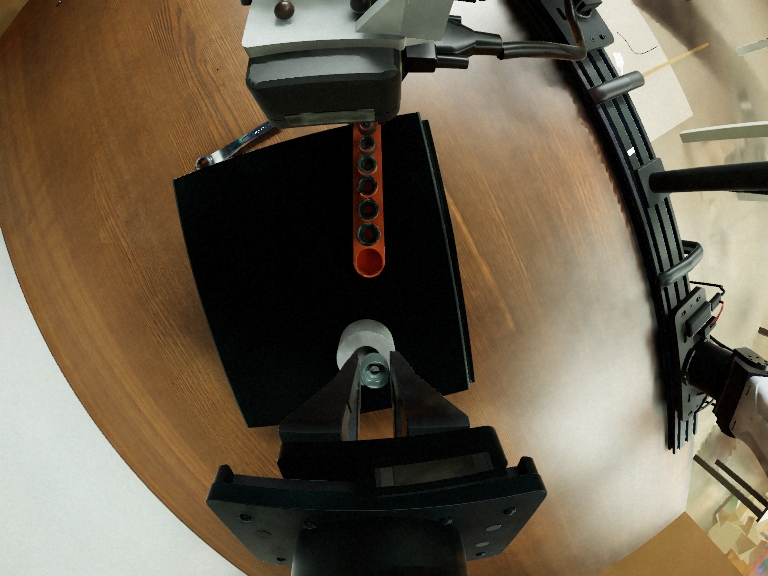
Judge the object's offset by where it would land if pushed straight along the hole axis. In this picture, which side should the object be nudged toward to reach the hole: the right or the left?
It should be nudged toward the left.
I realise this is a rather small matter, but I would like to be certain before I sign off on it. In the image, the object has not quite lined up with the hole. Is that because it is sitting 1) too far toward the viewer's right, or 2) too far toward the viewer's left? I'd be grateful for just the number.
1
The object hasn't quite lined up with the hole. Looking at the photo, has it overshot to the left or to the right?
It has overshot to the right.
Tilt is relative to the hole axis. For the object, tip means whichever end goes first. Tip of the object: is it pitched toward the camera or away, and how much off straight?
Away, 9.1°
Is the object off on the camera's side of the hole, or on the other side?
the camera's side
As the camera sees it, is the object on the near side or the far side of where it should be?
the near side
